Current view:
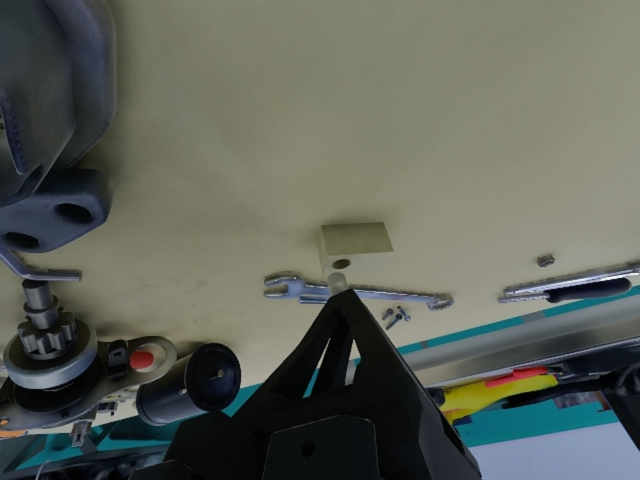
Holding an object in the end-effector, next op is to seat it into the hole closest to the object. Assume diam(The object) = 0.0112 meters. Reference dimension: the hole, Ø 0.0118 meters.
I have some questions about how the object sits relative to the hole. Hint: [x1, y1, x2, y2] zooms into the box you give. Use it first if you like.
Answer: [290, 220, 390, 320]
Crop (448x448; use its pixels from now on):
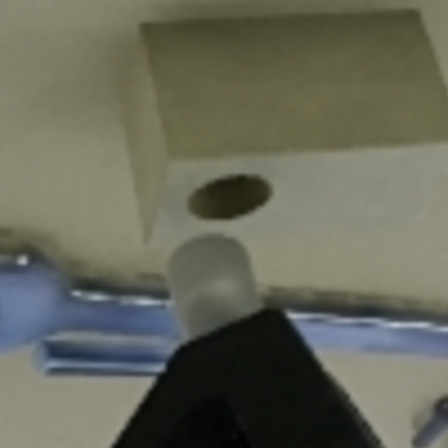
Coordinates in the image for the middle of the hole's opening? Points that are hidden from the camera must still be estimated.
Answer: (229, 198)
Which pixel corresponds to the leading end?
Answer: (208, 265)
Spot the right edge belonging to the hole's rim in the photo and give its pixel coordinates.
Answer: (272, 189)
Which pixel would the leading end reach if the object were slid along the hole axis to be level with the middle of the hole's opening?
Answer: (195, 205)
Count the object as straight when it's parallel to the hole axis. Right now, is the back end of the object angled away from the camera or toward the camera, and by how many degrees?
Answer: Toward the camera, 20.7 degrees
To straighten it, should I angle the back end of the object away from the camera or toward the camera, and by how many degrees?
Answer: Away from the camera, 20.7 degrees
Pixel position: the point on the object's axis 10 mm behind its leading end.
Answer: (219, 319)
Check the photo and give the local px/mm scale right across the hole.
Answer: 7.4
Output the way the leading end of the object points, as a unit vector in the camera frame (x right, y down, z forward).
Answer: [-0.10, -0.56, 0.82]
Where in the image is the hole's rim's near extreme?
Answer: (225, 176)
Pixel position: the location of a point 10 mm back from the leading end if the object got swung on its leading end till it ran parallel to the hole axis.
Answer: (223, 334)
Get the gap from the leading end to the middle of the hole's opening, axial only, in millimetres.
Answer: 9.1 mm
